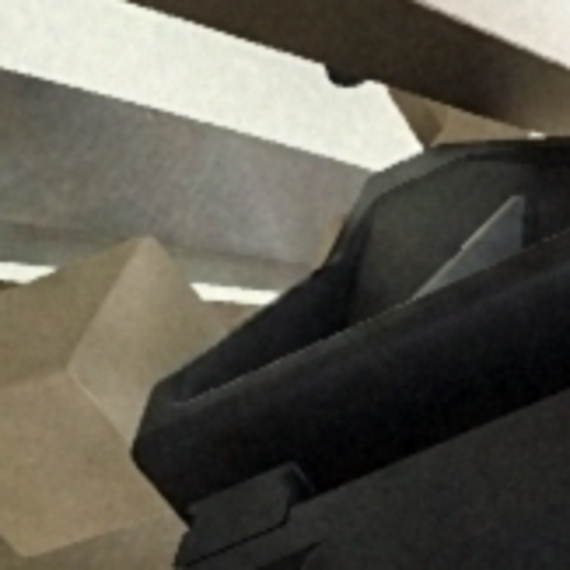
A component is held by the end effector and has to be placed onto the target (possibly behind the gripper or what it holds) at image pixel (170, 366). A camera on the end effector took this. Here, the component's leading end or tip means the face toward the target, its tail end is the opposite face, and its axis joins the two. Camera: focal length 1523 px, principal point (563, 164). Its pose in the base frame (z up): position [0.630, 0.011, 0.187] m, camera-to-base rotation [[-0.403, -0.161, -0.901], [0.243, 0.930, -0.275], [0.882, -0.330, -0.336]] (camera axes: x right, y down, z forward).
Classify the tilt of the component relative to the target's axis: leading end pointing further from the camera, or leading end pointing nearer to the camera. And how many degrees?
0°
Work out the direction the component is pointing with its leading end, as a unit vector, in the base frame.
[0.00, -0.01, -1.00]
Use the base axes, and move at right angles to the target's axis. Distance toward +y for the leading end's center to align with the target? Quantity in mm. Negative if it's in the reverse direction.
+10.5
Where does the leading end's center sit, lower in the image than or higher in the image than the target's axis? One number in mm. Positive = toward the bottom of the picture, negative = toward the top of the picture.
-6.2
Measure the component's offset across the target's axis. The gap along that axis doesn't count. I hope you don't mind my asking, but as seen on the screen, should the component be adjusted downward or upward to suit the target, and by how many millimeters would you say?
Downward, 6.2 mm
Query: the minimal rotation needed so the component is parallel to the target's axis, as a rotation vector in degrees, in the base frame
[1, 0, 0]
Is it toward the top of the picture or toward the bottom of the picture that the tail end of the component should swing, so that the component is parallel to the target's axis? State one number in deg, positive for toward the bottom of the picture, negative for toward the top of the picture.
-1
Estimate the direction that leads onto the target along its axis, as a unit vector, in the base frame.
[0.00, 0.00, -1.00]
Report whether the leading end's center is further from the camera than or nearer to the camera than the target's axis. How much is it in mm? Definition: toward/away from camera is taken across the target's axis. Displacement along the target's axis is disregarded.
Further, 16.9 mm
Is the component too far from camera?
Yes
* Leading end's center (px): (410, 232)
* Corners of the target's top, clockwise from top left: (149, 224), (258, 367), (194, 517), (66, 366)
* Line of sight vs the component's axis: 64°
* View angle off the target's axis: 54°
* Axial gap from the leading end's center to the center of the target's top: 33.3 mm
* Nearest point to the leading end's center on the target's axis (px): (372, 294)
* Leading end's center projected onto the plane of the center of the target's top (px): (221, 302)
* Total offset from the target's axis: 18.0 mm
